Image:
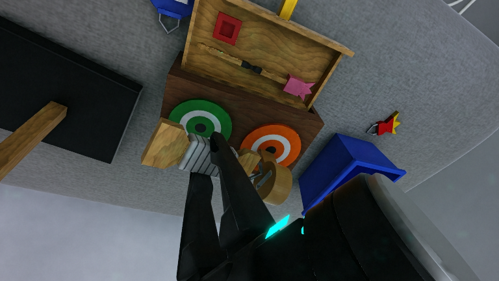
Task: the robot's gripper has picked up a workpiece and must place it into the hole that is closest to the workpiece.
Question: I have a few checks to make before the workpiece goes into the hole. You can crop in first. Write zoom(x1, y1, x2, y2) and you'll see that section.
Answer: zoom(180, 110, 280, 210)
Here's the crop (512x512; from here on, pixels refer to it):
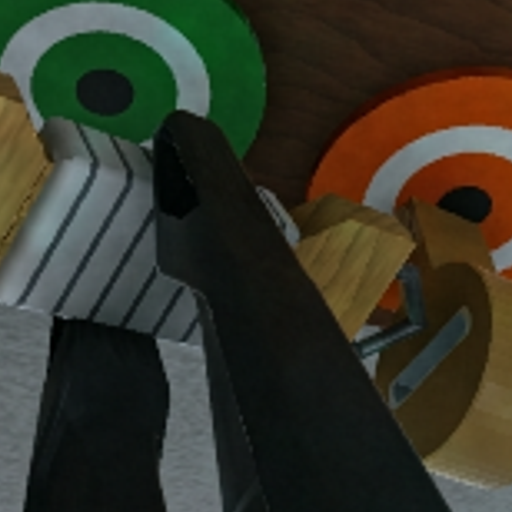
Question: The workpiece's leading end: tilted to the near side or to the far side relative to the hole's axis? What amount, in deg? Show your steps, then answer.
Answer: If it were straight, the workpiece would be seen about 60° from end-on
It's seen about 47° from end-on
Its back end leans 60 - 47 = 13° to the near side, so its leading end points to the far side
=> far side, 13°
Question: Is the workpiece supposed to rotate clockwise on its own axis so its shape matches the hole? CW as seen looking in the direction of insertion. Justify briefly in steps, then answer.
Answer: Across its leading end, its midline runs from (418, 334) to (431, 314)
Matched to the hole, that would run from (417, 331) to (433, 317)
So it's rolled about 16° counterclockwise
=> yes
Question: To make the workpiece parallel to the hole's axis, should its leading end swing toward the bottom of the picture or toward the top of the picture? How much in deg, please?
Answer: down, 3°
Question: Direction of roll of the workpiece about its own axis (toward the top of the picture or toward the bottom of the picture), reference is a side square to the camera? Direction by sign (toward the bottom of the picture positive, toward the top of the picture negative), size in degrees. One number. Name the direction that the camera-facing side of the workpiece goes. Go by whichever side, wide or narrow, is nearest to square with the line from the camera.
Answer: +26
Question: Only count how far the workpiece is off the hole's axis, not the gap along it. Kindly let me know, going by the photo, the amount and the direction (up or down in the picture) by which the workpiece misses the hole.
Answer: Up, 5.2 mm
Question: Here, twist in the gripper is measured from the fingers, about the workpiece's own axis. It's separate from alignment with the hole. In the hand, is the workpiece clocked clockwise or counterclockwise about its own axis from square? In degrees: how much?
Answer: counterclockwise, 16°
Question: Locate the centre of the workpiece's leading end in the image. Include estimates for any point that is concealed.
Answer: (425, 324)
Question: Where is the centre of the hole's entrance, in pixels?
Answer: (428, 358)
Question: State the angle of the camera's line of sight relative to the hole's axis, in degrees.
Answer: 59°
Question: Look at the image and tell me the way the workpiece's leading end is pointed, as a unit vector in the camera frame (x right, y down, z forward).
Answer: [0.74, 0.30, 0.60]
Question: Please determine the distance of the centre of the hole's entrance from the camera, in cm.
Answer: 19.1 cm
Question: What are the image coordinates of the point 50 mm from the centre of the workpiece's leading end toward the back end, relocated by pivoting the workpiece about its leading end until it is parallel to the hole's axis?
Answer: (154, 224)
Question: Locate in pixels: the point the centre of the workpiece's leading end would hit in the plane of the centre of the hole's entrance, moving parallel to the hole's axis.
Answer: (436, 328)
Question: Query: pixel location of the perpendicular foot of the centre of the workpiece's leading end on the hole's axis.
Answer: (417, 355)
